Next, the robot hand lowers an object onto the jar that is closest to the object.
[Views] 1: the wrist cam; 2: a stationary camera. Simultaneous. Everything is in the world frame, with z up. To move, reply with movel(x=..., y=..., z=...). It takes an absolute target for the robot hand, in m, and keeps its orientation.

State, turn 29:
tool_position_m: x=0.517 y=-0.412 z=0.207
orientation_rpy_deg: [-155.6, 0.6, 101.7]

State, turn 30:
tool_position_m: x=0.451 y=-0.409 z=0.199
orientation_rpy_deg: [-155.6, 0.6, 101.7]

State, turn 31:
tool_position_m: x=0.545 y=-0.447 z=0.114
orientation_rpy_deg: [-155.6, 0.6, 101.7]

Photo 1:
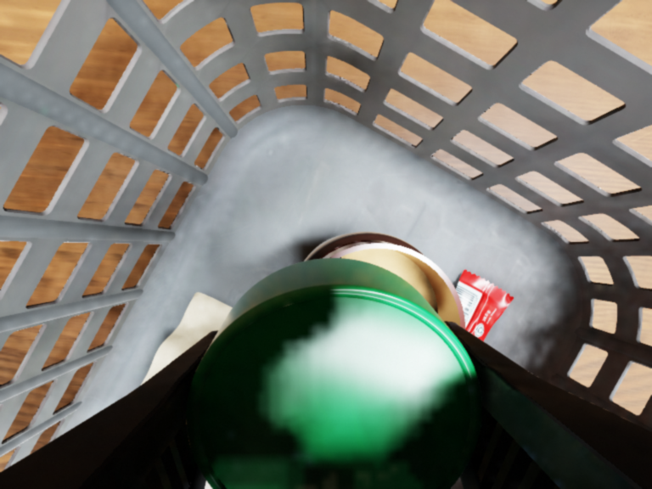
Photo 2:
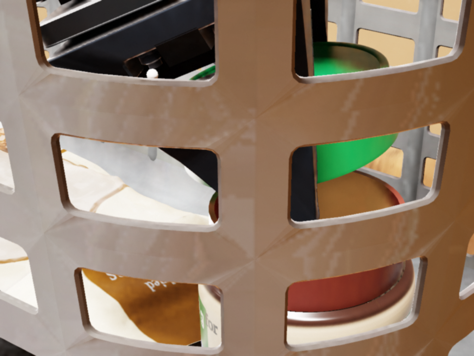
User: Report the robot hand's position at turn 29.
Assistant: x=0.517 y=-0.412 z=0.207
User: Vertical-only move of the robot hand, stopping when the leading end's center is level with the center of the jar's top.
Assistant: movel(x=0.545, y=-0.447, z=0.100)
